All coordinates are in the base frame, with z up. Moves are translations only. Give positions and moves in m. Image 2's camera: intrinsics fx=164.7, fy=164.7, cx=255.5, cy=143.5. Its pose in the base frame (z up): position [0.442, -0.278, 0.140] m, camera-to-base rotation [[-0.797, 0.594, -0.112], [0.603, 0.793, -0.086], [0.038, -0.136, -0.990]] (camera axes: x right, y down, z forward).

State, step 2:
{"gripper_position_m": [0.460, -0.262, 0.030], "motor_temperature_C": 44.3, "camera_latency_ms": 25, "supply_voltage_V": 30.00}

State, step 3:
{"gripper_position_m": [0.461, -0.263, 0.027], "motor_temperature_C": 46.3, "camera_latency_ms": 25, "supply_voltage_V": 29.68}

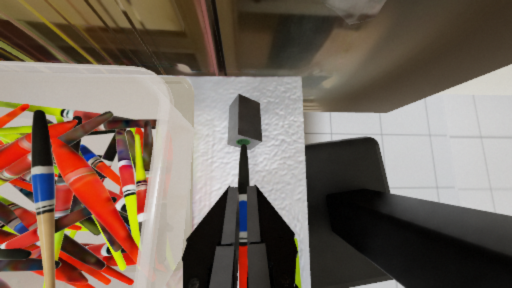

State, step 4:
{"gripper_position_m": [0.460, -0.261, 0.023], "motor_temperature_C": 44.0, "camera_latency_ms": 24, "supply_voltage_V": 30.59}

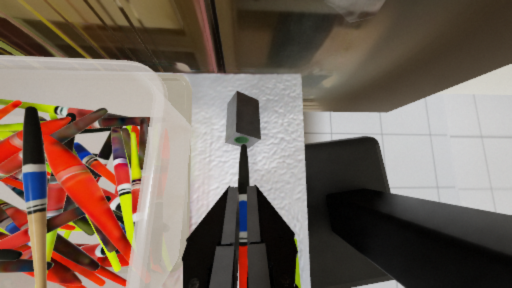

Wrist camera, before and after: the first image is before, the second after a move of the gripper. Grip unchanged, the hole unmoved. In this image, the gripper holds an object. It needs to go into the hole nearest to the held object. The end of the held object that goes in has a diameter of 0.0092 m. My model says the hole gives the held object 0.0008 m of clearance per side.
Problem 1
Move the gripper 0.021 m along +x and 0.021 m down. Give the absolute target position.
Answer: [0.481, -0.261, 0.002]
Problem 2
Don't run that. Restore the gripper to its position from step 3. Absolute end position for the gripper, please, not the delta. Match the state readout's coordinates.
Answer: [0.461, -0.263, 0.027]
